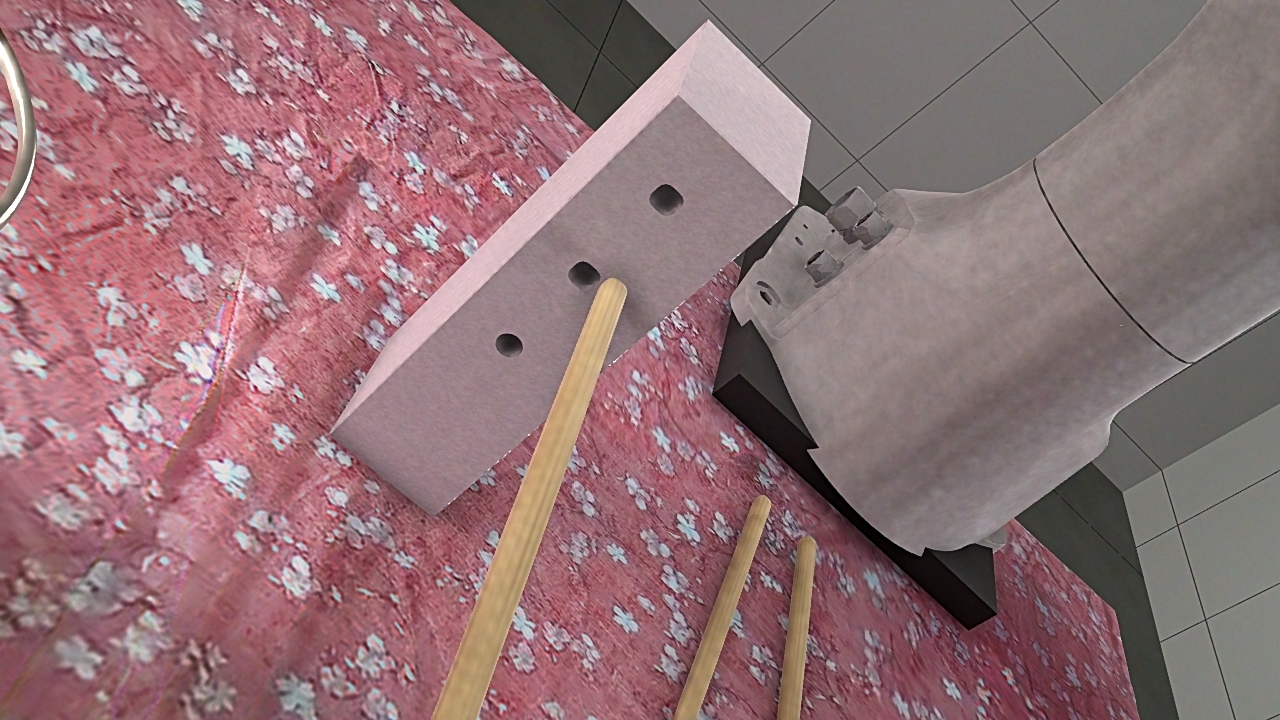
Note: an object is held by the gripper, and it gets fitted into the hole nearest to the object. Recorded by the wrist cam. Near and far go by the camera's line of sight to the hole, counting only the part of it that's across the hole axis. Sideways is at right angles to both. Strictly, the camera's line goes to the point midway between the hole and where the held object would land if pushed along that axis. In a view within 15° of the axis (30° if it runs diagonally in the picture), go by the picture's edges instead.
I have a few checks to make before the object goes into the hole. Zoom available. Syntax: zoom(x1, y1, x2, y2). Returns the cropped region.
zoom(530, 220, 690, 380)
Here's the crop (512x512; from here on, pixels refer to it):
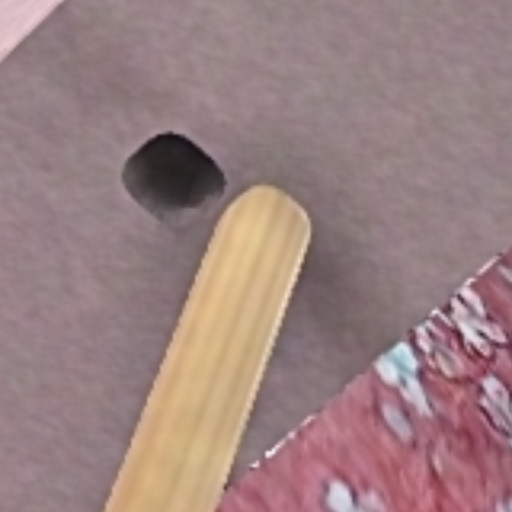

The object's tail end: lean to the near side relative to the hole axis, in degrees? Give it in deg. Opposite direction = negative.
1

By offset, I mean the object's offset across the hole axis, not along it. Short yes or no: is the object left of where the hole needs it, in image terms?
No

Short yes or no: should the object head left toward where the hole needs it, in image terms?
Yes
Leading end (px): (270, 213)
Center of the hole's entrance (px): (173, 179)
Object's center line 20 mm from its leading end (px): (225, 335)
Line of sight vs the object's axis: 30 deg
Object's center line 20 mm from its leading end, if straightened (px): (222, 337)
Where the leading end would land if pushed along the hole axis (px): (279, 190)
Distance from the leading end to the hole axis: 8.9 mm
